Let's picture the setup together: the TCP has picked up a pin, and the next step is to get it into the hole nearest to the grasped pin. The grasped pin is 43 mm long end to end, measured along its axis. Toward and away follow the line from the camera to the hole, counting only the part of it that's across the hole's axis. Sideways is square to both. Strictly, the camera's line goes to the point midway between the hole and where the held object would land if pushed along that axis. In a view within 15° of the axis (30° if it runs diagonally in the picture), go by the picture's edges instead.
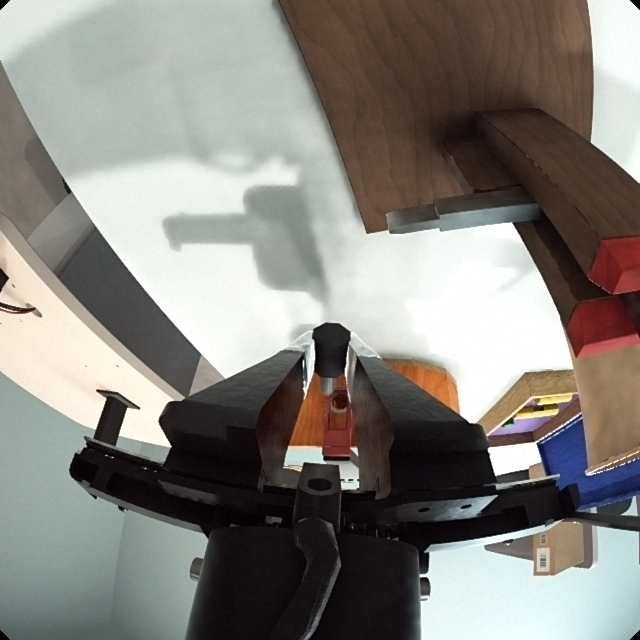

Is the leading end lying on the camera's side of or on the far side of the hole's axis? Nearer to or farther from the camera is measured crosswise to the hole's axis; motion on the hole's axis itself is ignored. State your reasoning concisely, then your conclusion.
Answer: Leading end at (327, 392), hole at (338, 409)
Gap along the axis ≈ 22.9 mm
Pushed straight in, it lands at (335, 407)
Its miss has a component of 3.2 px away from the camera
Scale that way ≈ 1.5 px/mm
Offset = 3.2 / 1.5 = 2.1 mm
So: far side
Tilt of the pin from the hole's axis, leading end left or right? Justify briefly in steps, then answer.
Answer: Leading end at (327, 392)
30 mm back along its center line: (330, 353)
If it were straight, that would be at (311, 364)
The difference has a component of 21.8 px right
At about 2.18 px/mm, that's 21.8 / 2.18 = 10.0 mm
Its back end leans asin(10.0 / 30) = 19° that way, so its leading end points left
So: left
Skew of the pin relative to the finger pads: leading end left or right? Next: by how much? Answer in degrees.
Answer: 0°
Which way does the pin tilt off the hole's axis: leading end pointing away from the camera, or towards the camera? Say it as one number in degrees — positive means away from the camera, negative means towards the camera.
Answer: -3
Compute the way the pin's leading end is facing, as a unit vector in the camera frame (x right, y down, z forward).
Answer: [-0.03, 0.76, 0.64]
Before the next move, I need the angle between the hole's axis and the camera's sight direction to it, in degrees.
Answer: 24
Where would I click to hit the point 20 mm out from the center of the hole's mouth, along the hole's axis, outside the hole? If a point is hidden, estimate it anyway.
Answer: (330, 396)
